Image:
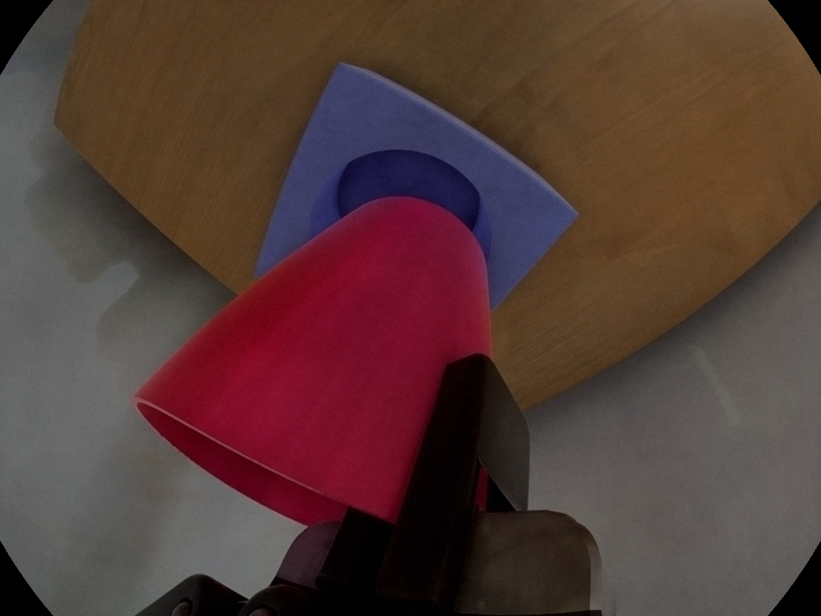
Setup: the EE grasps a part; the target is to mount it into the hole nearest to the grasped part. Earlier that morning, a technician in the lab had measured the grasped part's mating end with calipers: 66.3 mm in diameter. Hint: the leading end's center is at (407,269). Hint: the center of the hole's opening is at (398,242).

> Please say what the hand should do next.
Swing the part's tail end 10° to the right and 6° nearer to the camera, pivoting on its leading end. Shift the part 5 mm to the left and 7 mm nearer to the camera. Then push it straight in.
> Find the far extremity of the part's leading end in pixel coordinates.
(397,322)
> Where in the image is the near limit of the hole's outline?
(415,151)
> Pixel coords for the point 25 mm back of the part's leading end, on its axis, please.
(385,316)
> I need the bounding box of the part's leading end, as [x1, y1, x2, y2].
[335, 195, 486, 327]
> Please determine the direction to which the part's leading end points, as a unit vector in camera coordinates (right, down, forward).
[0.26, -0.65, 0.71]
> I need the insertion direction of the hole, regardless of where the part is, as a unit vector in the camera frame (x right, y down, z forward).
[0.07, -0.62, 0.78]
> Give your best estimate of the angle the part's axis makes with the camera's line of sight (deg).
39
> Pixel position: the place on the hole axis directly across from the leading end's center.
(396,249)
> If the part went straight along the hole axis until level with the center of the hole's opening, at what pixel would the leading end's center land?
(408,261)
